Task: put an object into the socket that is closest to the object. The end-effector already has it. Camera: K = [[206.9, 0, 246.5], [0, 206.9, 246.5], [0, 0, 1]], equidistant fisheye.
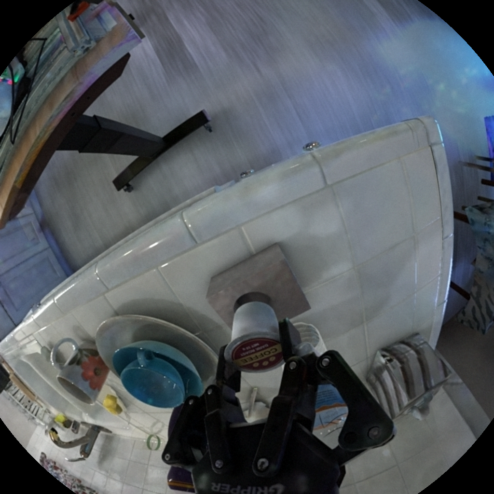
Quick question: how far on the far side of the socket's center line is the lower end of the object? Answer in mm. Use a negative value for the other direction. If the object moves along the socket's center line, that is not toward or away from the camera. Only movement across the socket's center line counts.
-6
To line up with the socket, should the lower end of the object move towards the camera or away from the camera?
Away
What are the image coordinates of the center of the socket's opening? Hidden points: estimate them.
(254, 308)
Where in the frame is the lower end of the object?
(254, 316)
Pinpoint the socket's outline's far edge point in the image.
(255, 323)
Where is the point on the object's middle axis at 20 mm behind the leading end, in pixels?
(256, 332)
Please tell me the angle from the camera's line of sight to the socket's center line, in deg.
37.3
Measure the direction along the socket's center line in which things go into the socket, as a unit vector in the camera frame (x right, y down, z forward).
[-0.03, -0.34, 0.94]
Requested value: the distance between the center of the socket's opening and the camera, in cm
21.2 cm
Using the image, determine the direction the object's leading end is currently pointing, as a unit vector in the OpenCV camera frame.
[-0.04, -0.37, 0.93]
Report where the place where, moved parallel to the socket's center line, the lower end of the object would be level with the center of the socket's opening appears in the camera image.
(253, 304)
